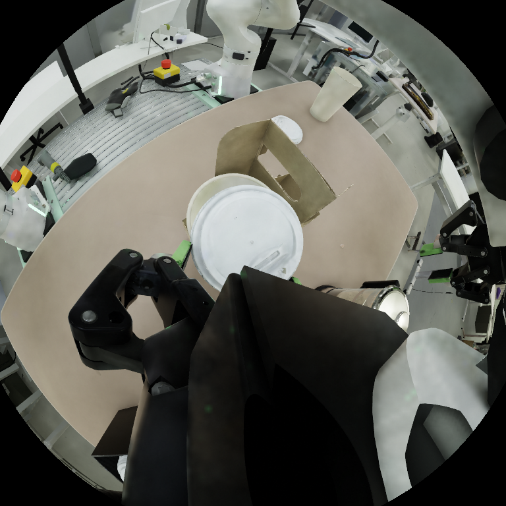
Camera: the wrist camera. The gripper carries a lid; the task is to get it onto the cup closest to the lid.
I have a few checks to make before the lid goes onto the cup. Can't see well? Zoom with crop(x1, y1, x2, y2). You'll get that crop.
crop(90, 140, 320, 370)
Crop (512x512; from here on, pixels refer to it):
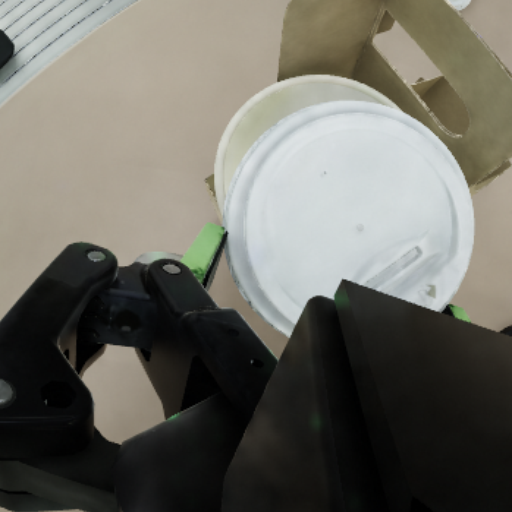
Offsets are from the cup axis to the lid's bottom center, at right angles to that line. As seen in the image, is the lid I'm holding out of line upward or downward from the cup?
downward
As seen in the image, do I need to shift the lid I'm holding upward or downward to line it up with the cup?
upward
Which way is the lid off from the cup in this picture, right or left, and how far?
Right, 7.3 mm
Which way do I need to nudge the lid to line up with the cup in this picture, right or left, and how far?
Left, 7.3 mm
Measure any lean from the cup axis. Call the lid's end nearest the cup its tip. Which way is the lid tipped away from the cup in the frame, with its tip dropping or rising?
rising
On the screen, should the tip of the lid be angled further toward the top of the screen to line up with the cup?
No
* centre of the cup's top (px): x=329, y=171
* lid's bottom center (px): x=353, y=227
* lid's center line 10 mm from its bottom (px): x=359, y=227
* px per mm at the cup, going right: 2.5
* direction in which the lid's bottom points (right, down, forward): [-0.23, -0.06, 0.97]
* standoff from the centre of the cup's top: 10.1 mm
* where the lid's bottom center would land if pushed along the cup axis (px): x=347, y=232
